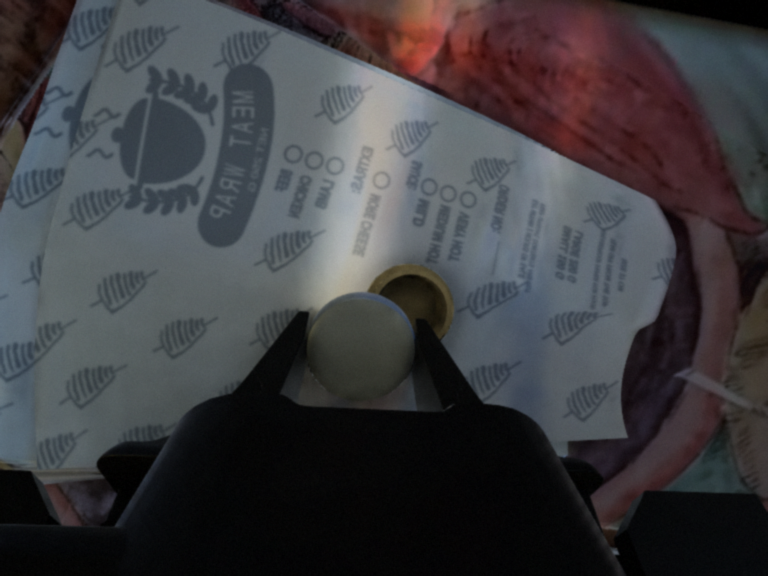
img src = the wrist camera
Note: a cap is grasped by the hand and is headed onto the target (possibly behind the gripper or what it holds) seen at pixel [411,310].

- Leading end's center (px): [361, 343]
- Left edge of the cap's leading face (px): [307, 344]
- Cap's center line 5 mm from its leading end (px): [361, 348]
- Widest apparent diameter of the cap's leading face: 107 px
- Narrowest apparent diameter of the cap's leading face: 100 px
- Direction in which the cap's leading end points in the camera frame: [-0.06, -0.23, 0.97]
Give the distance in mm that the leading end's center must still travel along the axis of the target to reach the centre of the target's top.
Can't tell exactly when looking along the axis: about 1 to 19 mm. A side view would settle it.
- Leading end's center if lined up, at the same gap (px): [415, 314]
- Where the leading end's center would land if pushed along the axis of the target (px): [361, 336]
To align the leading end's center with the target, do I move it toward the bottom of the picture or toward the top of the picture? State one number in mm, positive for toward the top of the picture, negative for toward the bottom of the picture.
10.6
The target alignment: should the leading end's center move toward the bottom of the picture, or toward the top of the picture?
Up
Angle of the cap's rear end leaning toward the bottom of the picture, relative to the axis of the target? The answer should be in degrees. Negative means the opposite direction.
11
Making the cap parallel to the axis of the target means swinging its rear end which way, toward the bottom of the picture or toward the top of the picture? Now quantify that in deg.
11 degrees up
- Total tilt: 11 degrees
